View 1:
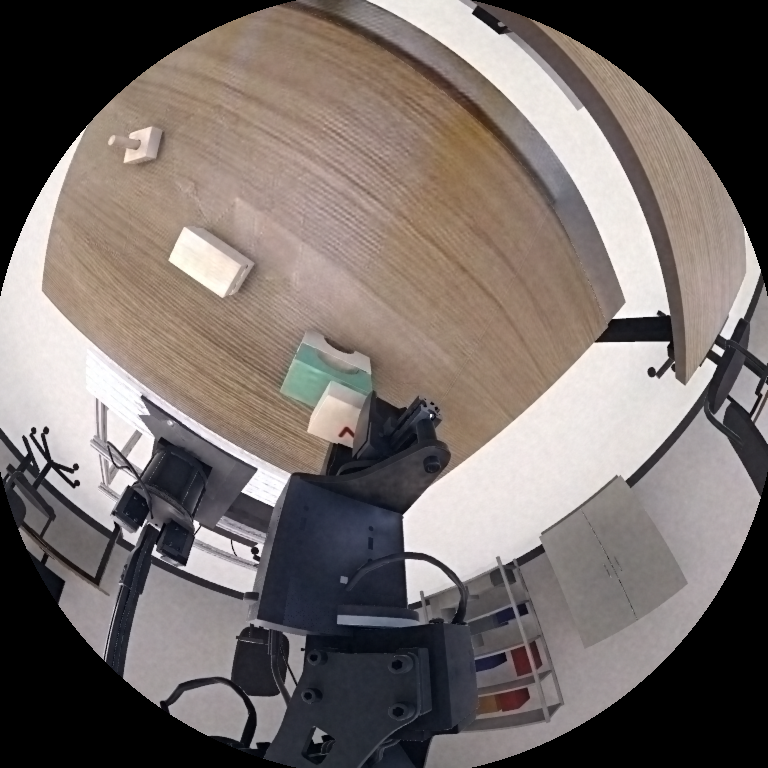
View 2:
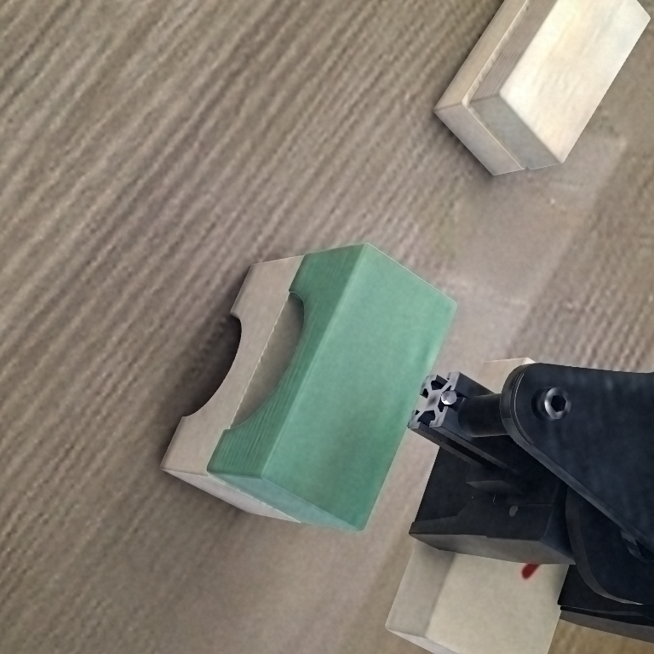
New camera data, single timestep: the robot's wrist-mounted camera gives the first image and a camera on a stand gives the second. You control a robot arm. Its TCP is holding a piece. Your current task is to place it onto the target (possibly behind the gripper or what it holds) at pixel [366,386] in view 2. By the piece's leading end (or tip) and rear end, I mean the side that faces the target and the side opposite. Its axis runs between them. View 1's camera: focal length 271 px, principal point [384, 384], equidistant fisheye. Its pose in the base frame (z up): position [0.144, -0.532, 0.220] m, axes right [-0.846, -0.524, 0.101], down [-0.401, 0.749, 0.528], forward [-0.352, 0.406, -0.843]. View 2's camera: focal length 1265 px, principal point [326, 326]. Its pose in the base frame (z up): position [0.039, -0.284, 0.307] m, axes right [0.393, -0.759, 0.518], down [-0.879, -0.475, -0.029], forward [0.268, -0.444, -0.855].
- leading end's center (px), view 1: [366, 418]
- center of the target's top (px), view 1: [325, 393]
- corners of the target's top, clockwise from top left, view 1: [294, 358], [373, 394], [353, 424], [278, 392]
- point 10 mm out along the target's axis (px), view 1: [324, 402]
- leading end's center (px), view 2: [486, 518]
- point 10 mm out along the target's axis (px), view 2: [390, 386]
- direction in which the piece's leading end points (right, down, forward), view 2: [-0.50, 0.08, 0.86]
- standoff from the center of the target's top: 35.7 mm
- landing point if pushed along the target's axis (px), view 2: [390, 503]
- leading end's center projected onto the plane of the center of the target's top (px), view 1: [364, 386]
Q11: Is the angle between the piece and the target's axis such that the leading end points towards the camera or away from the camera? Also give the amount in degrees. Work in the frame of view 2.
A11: away, 1.3 degrees
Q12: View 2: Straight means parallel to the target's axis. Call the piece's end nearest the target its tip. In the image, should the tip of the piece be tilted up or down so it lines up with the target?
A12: up
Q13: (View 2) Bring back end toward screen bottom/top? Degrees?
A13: Toward screen bottom, 2.9°
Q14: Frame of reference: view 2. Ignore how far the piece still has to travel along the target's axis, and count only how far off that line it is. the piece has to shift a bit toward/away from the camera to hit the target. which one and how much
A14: toward, 9.7 mm
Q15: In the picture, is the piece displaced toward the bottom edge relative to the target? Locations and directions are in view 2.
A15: Yes
